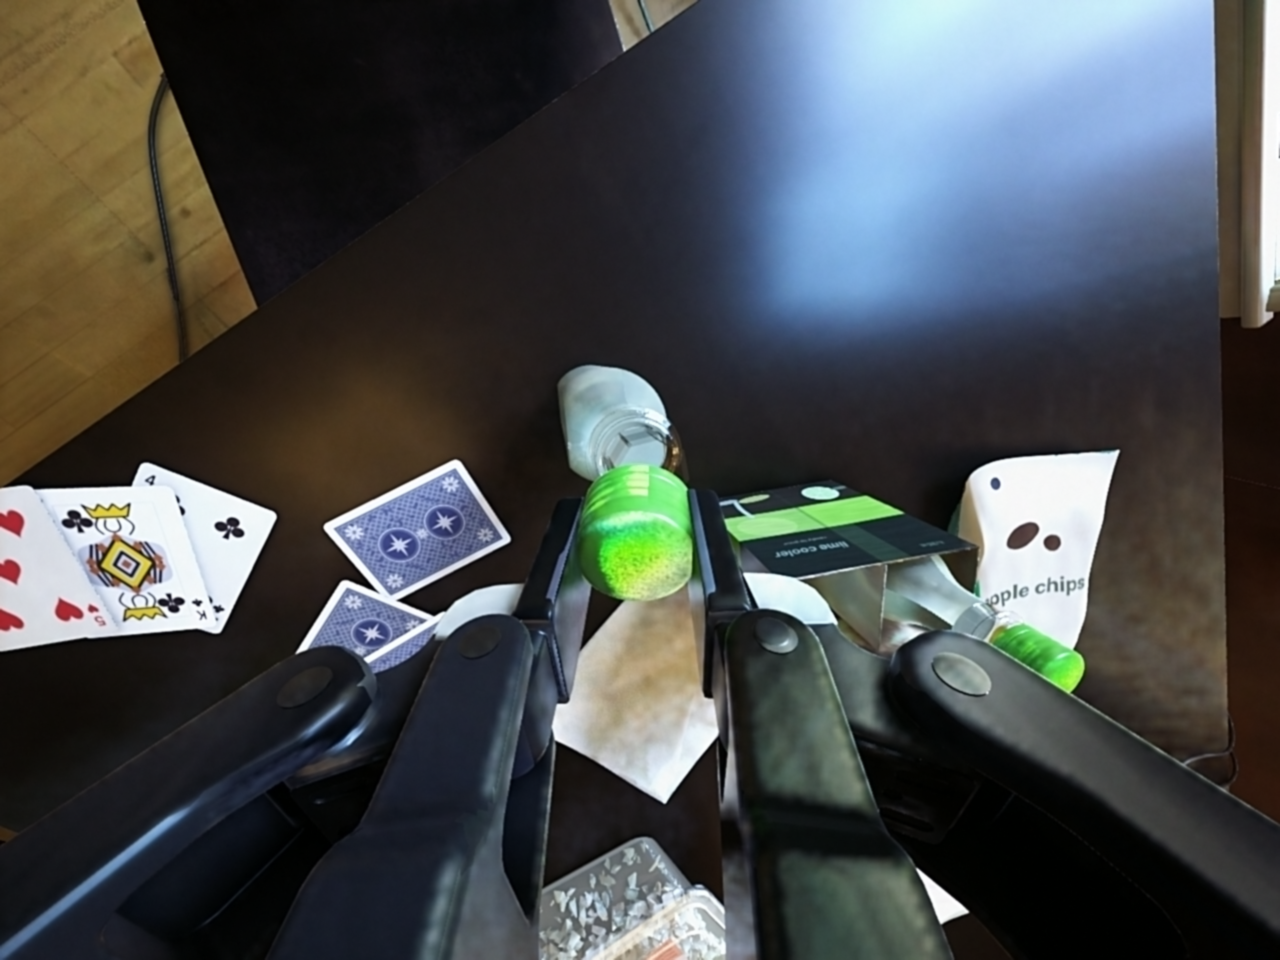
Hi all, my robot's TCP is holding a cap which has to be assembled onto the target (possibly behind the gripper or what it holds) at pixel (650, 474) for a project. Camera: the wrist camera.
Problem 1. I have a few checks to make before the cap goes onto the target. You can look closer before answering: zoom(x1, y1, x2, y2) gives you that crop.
zoom(550, 390, 760, 600)
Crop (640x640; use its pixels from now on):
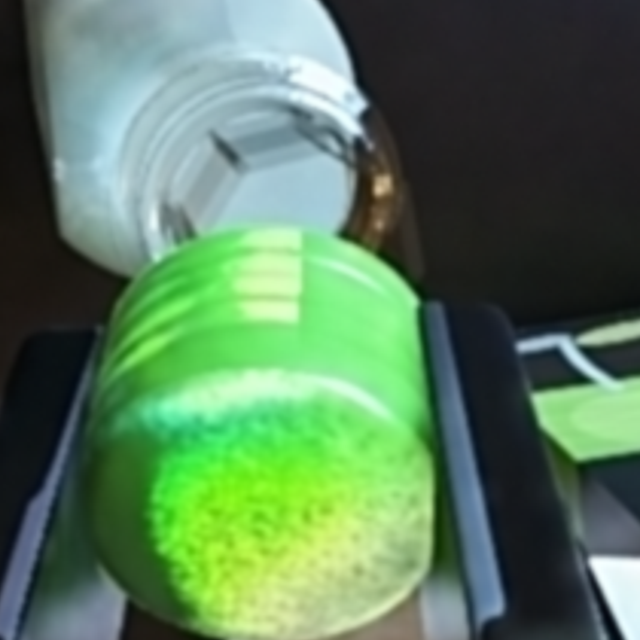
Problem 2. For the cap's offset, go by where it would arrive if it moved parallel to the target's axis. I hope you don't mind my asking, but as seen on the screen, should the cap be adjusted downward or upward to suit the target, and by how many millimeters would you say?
Upward, 6.6 mm
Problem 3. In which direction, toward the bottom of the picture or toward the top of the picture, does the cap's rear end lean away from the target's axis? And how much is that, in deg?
down, 15.7 degrees
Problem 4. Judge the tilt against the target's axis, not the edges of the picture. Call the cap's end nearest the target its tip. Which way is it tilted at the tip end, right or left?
right
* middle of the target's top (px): (307, 257)
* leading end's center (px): (270, 364)
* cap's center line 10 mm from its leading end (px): (264, 448)
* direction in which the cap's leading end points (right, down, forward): [0.04, -0.54, 0.84]
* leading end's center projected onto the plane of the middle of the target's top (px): (255, 337)
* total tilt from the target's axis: 21.1 degrees
